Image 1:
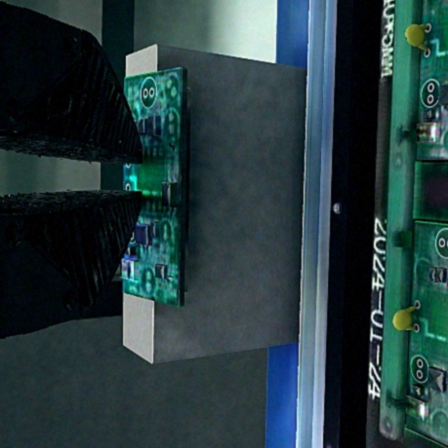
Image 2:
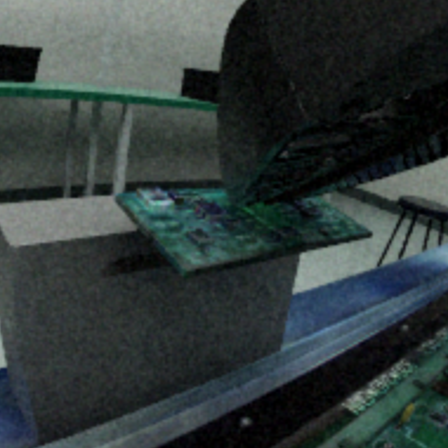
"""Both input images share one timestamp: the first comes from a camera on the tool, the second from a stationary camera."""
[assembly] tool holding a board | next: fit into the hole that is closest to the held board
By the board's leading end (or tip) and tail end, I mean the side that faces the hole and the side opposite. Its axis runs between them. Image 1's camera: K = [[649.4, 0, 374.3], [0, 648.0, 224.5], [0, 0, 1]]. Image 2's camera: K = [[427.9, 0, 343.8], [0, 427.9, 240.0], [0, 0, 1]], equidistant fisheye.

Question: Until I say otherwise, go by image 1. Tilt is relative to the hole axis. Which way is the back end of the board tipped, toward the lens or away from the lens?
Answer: Away from the lens
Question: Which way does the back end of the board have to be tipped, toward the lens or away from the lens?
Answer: Toward the lens
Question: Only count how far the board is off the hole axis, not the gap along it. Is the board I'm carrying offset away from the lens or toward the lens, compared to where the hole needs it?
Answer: It's offset toward the lens.
